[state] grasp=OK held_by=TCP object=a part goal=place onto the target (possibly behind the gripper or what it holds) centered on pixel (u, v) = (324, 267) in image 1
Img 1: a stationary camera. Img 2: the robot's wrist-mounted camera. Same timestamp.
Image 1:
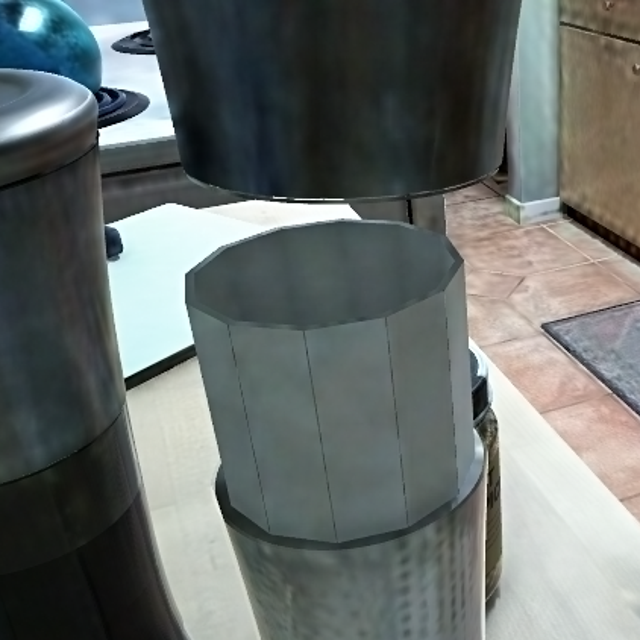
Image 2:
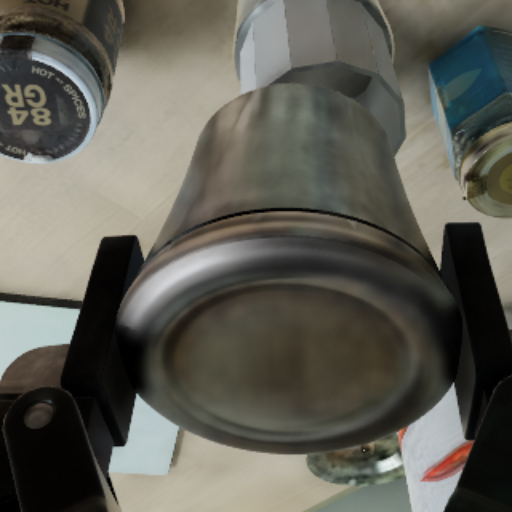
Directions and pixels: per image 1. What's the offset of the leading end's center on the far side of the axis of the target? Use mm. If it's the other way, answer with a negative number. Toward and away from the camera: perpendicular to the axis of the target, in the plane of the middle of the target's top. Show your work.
Image 1: leading end at [346, 161], target at [324, 267]
Image 2: leading end at [293, 167], target at [325, 133]
Let g be the gap along the axis, d the offset away from image 1's camera, and s the offset to the right in image 1
s ≈ 5.4 mm
In image 1 it looks 15.7 mm out along the axis: 0.92 g + 0.38 d - 0.01 s = 15.7
In image 2 it looks -8.8 mm across the axis (right is positive): -0.91 d - 0.41 s = -8.8
Solving: g = 14.1 mm, d = 7.2 mm
=> 7.2
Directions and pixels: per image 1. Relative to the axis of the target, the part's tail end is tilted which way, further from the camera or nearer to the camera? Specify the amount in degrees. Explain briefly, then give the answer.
If it were straight, the part would be seen about 74° from end-on
It's seen about 77° from end-on
Its tail end leans 77 - 74 = 3° further from the camera, so its leading end points nearer to the camera
=> further, 3 deg
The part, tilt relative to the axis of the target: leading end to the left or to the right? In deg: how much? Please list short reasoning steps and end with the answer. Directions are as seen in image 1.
Leading end at [346, 161]
20 mm back along its center line: [339, 24]
If it were straight, that would be at [330, 25]
The difference has a component of 9.1 px to the right
At about 6.98 px/mm, that's 9.1 / 6.98 = 1.3 mm
Its tail end leans asin(1.3 / 20) = 4° that way, so its leading end points to the left
=> left, 4 deg
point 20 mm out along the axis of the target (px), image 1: [306, 138]
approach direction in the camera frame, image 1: [0.04, 0.87, 0.49]
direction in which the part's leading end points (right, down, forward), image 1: [-0.02, 0.90, 0.44]
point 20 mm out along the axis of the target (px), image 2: [332, 183]
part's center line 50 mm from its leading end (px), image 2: [290, 323]
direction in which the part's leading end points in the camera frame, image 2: [0.02, -0.66, 0.75]
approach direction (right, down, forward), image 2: [-0.06, -0.68, 0.73]
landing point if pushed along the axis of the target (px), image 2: [290, 132]
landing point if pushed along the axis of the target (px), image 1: [356, 246]
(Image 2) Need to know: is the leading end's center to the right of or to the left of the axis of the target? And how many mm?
left, 8.9 mm
